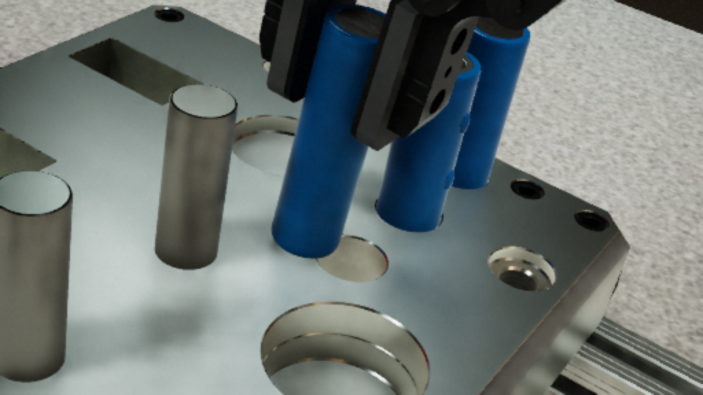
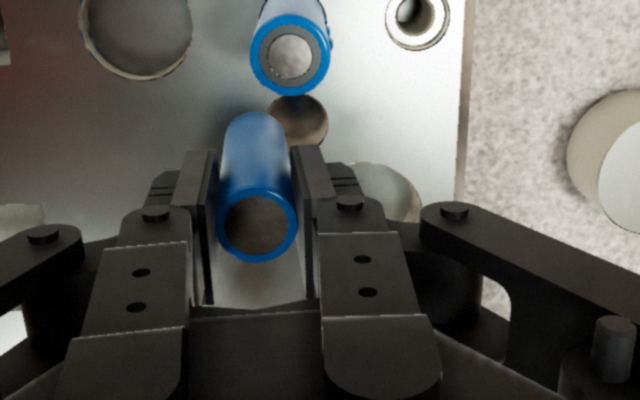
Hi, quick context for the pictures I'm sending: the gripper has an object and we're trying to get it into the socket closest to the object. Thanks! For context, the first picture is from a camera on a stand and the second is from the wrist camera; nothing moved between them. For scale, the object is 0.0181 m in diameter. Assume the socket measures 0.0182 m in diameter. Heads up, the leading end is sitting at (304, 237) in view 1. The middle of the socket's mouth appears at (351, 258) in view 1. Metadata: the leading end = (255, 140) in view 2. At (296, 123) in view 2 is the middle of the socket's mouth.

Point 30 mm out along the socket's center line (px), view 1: (374, 162)
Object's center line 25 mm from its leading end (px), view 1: (326, 159)
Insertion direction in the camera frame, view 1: [-0.18, 0.81, 0.56]
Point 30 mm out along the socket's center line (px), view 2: (296, 156)
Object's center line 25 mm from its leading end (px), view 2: (255, 167)
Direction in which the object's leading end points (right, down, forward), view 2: [-0.09, -0.37, 0.92]
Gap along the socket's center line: 2.0 mm
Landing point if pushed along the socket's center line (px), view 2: (255, 138)
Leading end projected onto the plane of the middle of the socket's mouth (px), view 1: (303, 243)

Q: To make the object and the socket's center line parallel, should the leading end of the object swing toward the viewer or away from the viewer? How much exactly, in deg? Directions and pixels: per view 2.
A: 1° toward

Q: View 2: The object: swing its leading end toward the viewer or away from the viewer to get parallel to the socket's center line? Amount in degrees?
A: 1° toward

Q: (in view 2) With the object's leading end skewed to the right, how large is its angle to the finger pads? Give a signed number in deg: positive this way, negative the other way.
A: 0

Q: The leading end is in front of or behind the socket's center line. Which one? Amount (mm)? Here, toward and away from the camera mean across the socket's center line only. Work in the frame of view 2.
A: 5.8 mm behind

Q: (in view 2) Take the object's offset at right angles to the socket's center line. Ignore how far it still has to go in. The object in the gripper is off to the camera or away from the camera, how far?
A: Away from the camera, 5.8 mm.

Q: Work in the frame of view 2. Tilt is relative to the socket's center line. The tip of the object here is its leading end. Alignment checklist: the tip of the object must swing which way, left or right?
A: right

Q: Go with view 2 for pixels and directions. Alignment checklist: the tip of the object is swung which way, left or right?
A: left
